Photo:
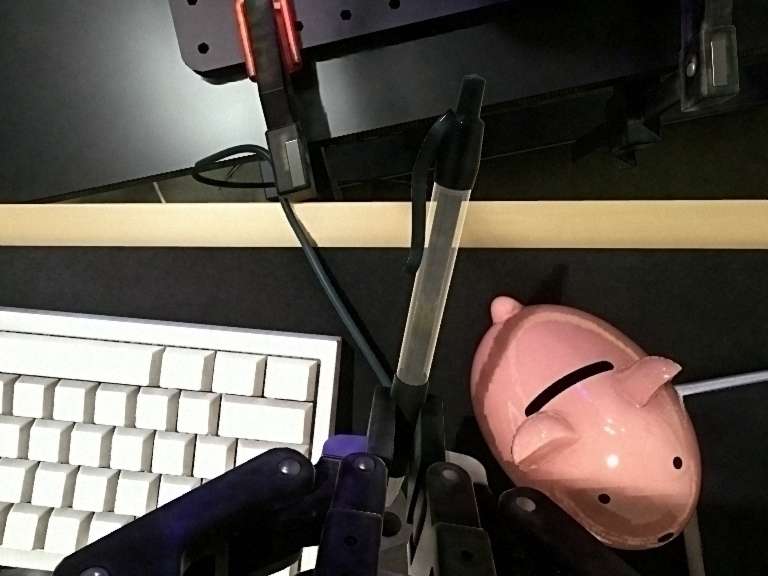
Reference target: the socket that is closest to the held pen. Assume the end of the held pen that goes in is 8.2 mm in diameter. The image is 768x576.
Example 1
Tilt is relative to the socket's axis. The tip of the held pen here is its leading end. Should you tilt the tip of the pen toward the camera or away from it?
away
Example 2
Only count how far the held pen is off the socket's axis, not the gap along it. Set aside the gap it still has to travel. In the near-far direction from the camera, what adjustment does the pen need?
Move it farther from the camera.
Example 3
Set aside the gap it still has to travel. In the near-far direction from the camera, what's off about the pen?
It's too near the camera.
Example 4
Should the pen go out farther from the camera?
Yes
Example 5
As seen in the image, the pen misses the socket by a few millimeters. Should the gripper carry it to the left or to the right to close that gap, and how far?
To the right, 1 mm
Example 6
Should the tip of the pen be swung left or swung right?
It should be swung right.
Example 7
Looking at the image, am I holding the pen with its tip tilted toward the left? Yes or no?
Yes
